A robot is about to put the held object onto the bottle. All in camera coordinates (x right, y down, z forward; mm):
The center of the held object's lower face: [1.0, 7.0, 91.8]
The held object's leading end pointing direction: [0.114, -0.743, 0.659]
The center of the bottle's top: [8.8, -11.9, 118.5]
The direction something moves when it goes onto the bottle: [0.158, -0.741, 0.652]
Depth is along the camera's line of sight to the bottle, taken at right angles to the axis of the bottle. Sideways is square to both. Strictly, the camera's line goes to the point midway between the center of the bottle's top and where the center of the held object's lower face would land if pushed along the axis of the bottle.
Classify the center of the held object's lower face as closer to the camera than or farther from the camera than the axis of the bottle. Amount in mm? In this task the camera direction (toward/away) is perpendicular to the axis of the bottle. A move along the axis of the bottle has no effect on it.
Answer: 7.3 mm closer
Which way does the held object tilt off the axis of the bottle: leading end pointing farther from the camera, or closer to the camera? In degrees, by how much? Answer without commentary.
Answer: 0.4 deg farther
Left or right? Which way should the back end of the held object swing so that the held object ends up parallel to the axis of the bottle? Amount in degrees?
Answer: 2.5 deg left
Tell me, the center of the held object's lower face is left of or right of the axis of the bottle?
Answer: Left
